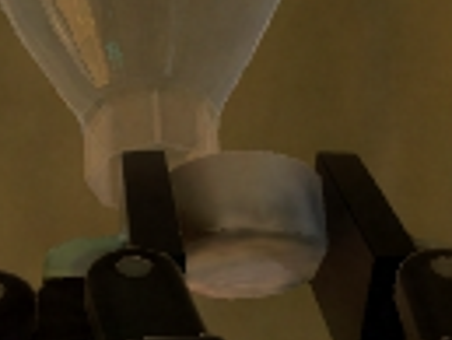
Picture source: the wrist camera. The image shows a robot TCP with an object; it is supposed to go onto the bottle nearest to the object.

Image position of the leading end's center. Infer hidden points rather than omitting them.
[236, 190]
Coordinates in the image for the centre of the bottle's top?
[153, 180]
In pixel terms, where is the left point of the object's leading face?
[151, 195]
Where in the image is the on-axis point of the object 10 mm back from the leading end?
[240, 244]
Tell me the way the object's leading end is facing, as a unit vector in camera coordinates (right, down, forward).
[0.00, -0.91, 0.42]
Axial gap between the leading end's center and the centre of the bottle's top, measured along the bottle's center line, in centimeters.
0.37 cm
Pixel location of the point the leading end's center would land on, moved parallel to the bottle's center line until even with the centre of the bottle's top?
[234, 172]
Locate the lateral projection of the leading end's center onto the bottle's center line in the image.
[154, 198]
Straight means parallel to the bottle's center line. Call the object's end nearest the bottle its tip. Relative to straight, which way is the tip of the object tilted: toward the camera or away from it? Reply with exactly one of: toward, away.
toward
